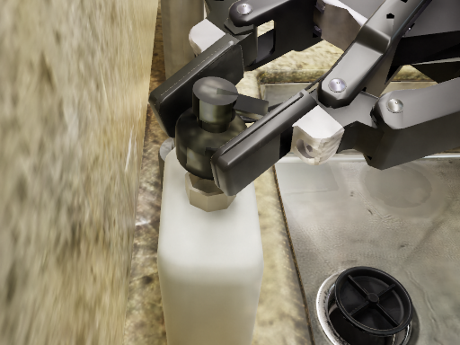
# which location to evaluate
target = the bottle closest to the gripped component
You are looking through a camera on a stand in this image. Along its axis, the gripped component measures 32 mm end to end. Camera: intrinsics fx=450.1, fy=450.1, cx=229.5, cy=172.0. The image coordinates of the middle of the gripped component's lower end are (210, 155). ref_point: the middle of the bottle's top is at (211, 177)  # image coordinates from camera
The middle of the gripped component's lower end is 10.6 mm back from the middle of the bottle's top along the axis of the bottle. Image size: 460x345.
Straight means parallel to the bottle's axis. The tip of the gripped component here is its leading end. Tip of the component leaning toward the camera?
No
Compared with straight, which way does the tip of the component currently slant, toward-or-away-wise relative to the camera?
Away from the camera
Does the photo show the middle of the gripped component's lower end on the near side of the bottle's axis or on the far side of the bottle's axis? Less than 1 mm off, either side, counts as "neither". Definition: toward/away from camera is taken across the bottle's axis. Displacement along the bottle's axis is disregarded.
neither
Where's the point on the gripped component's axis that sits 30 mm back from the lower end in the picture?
(215, 91)
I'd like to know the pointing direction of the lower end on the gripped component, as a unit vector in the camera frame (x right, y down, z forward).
[-0.08, 0.63, 0.78]
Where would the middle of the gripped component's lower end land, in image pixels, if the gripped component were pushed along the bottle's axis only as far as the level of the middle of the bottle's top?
(210, 176)
